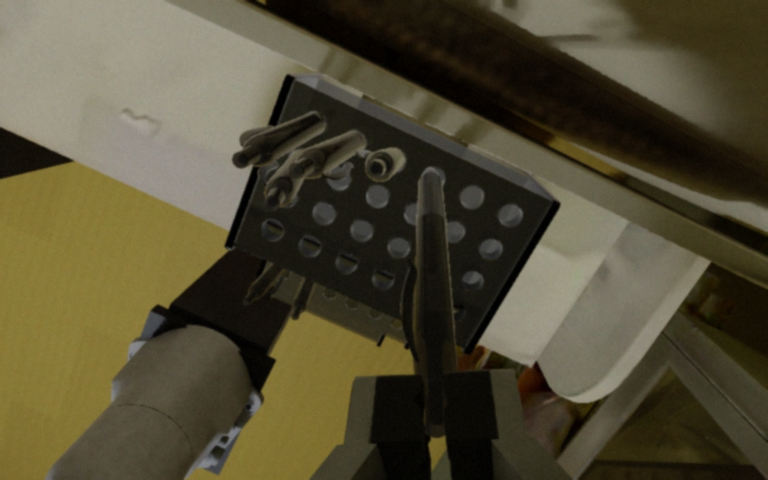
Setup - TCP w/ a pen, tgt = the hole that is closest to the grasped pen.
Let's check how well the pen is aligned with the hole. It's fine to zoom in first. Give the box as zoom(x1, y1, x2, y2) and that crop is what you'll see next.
zoom(380, 110, 480, 210)
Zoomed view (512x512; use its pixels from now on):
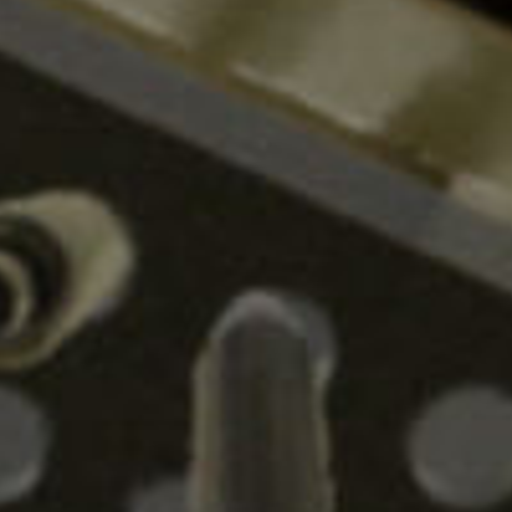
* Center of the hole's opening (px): x=271, y=356
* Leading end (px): x=255, y=308
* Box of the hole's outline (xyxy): [212, 298, 330, 414]
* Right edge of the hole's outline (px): x=331, y=357
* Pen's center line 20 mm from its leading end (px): x=258, y=397
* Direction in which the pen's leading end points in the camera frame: [0.07, -0.49, 0.87]
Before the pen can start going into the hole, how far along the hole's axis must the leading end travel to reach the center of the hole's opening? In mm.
Can't tell exactly from nearly end-on: roughly 0 to 12 mm. A look from the side would settle it.
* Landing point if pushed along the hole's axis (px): x=254, y=292
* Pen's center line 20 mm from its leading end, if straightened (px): x=261, y=352
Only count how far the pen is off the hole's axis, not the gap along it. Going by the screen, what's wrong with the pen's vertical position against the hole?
It's high
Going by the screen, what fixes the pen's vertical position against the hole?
Bring it lower
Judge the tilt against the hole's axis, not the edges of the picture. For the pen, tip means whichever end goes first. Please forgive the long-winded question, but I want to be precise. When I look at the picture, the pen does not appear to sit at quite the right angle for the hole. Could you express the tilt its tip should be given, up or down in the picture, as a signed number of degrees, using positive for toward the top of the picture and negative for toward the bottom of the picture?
-11°
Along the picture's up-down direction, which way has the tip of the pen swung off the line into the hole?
Upward
